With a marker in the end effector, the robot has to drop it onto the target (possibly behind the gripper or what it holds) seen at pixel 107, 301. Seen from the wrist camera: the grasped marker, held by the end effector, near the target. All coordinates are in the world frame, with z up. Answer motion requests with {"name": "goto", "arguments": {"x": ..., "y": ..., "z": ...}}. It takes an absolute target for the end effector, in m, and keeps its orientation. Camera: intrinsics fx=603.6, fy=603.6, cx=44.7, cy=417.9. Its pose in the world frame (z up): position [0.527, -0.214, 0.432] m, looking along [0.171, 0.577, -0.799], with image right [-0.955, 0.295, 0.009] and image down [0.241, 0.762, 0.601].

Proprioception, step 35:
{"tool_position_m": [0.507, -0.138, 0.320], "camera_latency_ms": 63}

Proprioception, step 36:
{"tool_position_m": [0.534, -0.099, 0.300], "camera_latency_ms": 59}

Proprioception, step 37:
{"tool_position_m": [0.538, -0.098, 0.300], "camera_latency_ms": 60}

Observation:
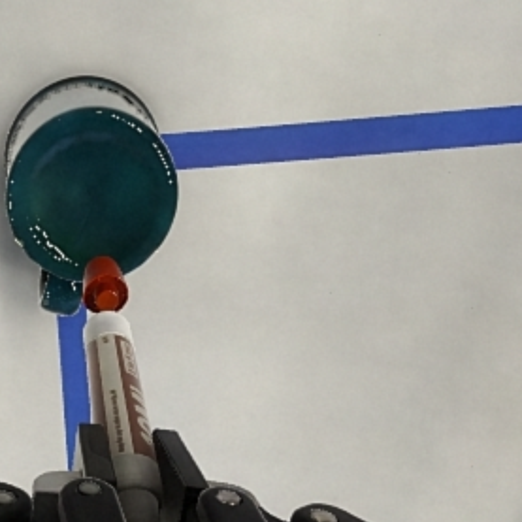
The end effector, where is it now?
[0.538, -0.098, 0.300]

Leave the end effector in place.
{"name": "goto", "arguments": {"x": 0.538, "y": -0.098, "z": 0.300}}
